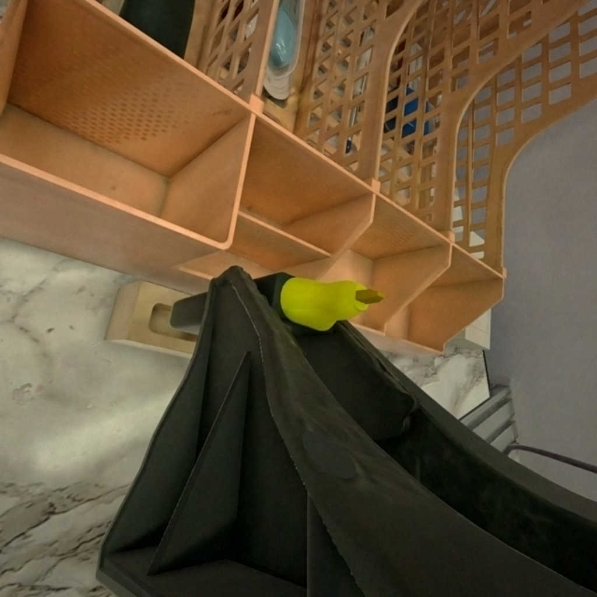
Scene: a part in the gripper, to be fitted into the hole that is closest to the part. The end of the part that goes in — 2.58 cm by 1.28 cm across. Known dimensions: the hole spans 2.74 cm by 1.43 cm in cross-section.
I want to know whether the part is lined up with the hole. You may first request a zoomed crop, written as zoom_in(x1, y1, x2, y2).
zoom_in(90, 180, 410, 500)
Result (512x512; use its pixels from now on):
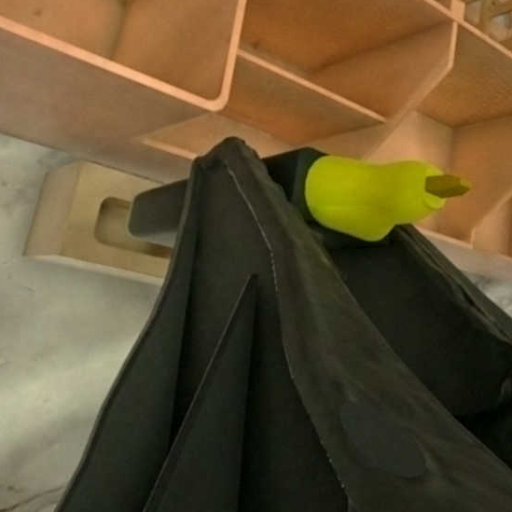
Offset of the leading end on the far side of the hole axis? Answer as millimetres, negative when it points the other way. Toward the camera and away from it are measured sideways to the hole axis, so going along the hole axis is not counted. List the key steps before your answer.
Leading end at x=169, y=224, hole at x=140, y=228
Gap along the axis ≈ 24.4 mm
Pushed straight in, it lands at x=132, y=228
Its miss has a component of 8.8 px nearer to the camera
Scale that way ≈ 3.19 px/mm
Offset = 8.8 / 3.19 = 2.8 mm
So: -2.8
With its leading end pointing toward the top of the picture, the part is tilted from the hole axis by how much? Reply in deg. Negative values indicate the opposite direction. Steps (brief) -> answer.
Leading end at x=169, y=224
50 mm back along its center line: x=276, y=209
If it were straight, that would be at x=276, y=212
The difference has a component of 3.1 px toward the top of the picture
At about 4.73 px/mm, that's 3.1 / 4.73 = 0.7 mm
Its tail end leans asin(0.7 / 50) = 1° that way, so its leading end points toward the bottom of the picture
So: -1
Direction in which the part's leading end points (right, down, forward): [-0.65, 0.11, 0.75]
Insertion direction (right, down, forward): [-0.65, 0.09, 0.75]
